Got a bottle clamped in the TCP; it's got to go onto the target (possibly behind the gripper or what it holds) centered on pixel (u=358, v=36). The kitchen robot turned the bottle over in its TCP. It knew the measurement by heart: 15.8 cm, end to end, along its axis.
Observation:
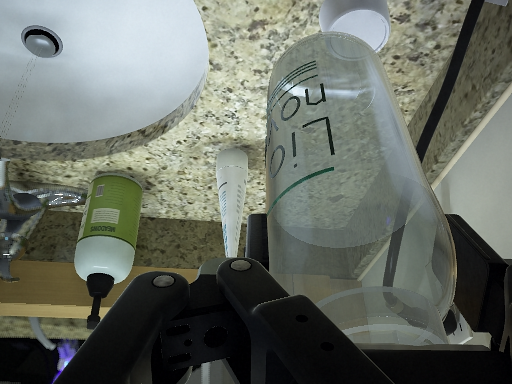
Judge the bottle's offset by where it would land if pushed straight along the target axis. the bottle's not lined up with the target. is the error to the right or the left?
to the left

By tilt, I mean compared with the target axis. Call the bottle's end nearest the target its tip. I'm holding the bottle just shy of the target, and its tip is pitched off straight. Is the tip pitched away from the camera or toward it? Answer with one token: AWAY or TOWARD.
AWAY

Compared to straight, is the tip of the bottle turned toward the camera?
No
